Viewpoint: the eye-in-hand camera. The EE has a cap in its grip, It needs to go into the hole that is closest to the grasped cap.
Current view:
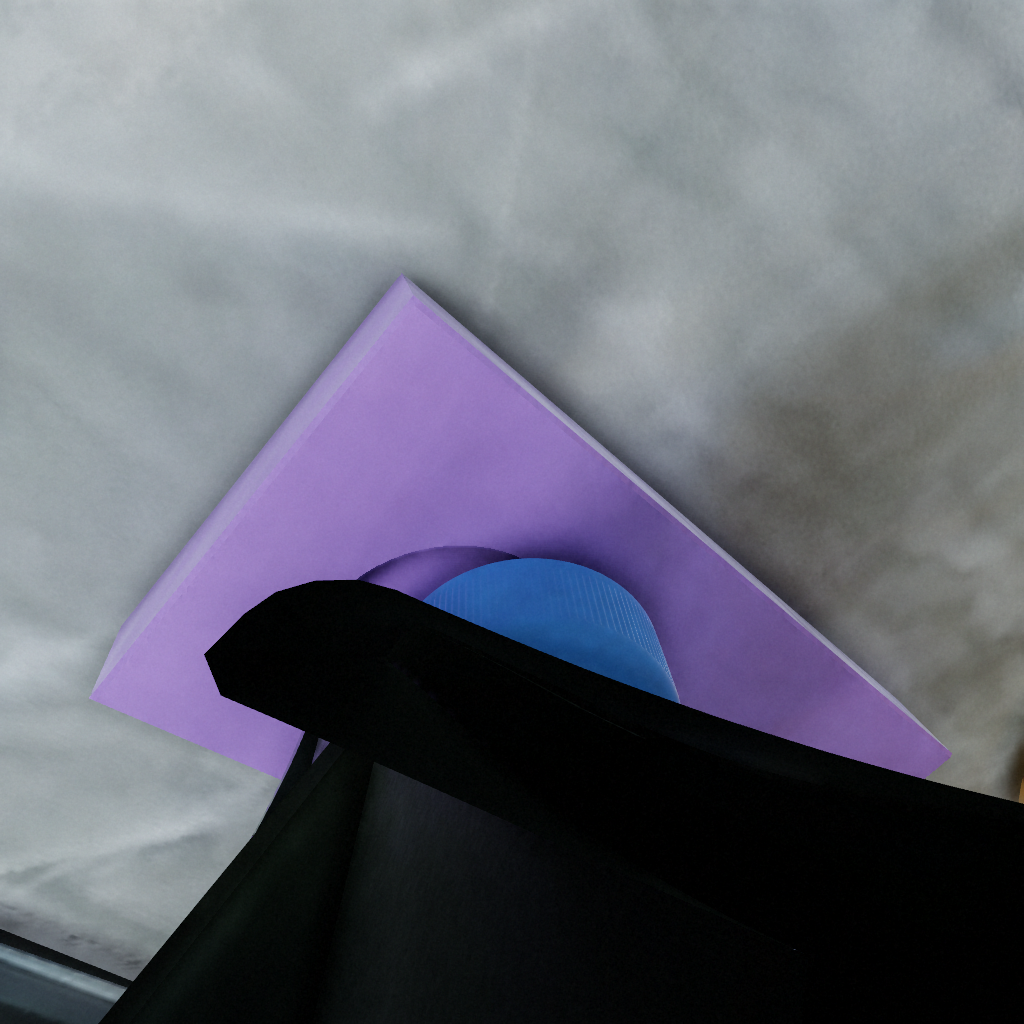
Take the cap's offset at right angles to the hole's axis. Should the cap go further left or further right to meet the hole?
left
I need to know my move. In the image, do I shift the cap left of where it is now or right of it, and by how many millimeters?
Left of it, 9.2 mm
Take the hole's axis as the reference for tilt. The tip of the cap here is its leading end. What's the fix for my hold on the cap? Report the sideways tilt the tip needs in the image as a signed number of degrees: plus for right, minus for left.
-9.2°
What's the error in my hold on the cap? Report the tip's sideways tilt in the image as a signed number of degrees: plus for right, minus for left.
9.2°
